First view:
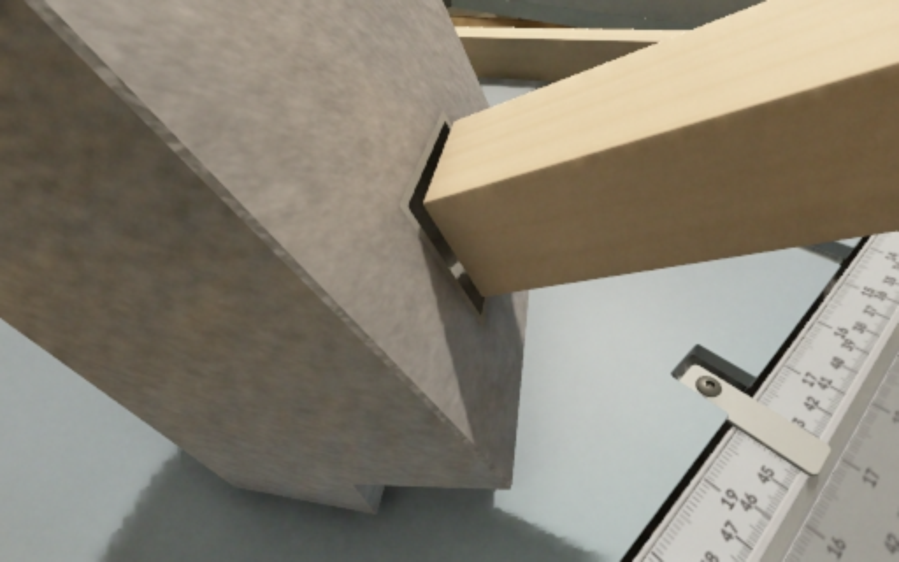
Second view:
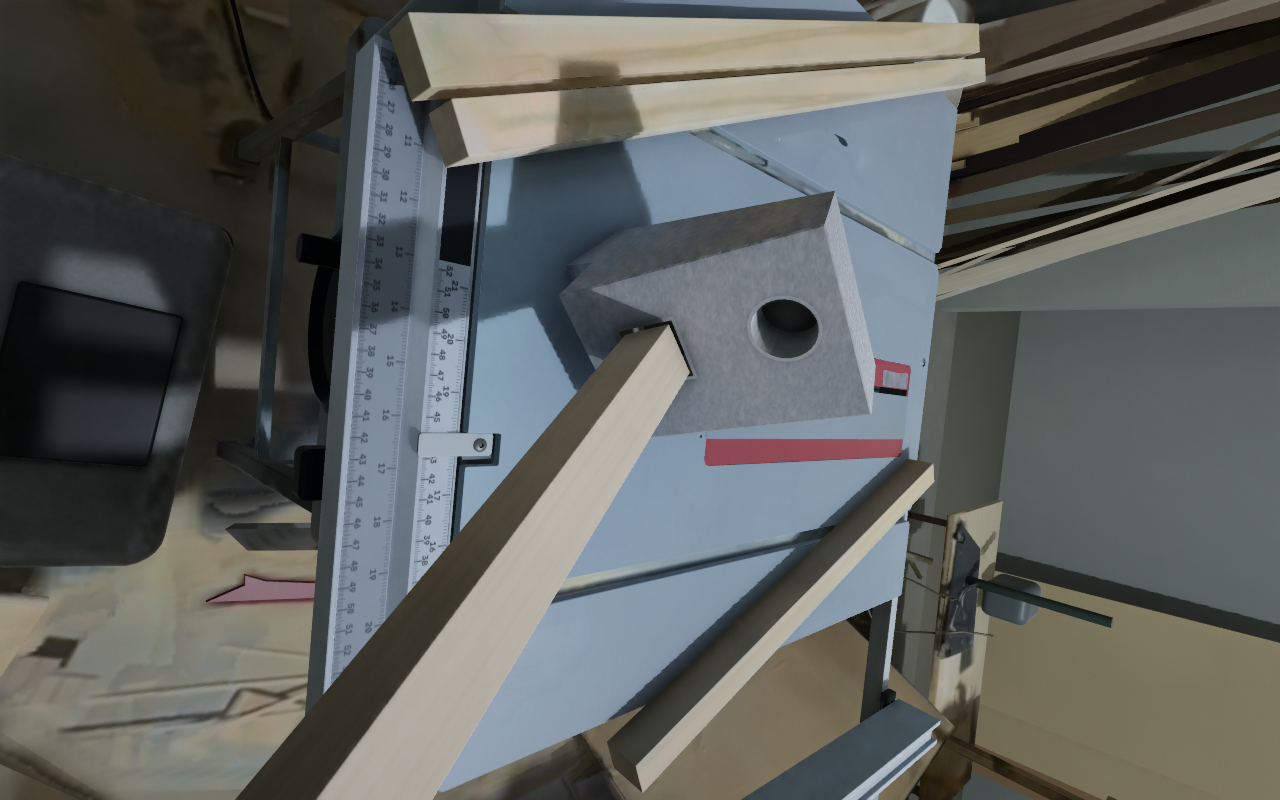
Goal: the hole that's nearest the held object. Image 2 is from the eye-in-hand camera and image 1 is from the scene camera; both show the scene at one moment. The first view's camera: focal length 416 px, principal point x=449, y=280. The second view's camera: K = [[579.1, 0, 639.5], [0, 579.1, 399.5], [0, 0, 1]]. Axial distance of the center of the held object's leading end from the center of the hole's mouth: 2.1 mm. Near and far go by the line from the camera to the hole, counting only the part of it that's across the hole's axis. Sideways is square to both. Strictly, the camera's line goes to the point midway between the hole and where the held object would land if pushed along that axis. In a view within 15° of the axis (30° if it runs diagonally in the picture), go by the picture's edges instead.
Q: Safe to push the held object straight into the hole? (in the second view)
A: No. Tilt the held object's rear end 2° to the right, pivoting on its leading end. Turn it 2° clockwise, as seen from its rear end. Shift the held object 2.1 mm away from the viewer. Then slide it straight in.
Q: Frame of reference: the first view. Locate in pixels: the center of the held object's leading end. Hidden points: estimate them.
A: x=467, y=208
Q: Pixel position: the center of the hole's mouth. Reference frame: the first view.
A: x=462, y=215
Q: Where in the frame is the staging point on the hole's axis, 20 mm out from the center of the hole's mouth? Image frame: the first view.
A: x=560, y=185
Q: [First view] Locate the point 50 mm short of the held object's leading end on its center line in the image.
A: x=785, y=122
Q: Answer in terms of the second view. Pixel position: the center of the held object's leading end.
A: x=657, y=353
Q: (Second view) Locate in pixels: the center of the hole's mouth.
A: x=656, y=353
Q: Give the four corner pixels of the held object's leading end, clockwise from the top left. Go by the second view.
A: x=624, y=334, x=668, y=323, x=690, y=372, x=646, y=380
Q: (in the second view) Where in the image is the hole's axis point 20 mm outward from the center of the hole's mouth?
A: x=641, y=376
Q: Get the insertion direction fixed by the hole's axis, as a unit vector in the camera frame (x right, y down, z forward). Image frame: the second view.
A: [0.35, -0.57, 0.74]
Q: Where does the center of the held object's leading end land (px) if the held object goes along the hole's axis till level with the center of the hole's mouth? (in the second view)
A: x=658, y=351
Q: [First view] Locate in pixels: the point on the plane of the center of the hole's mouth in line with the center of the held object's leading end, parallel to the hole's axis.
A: x=457, y=211
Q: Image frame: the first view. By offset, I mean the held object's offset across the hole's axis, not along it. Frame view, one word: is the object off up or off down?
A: up
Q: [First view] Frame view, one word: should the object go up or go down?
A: down
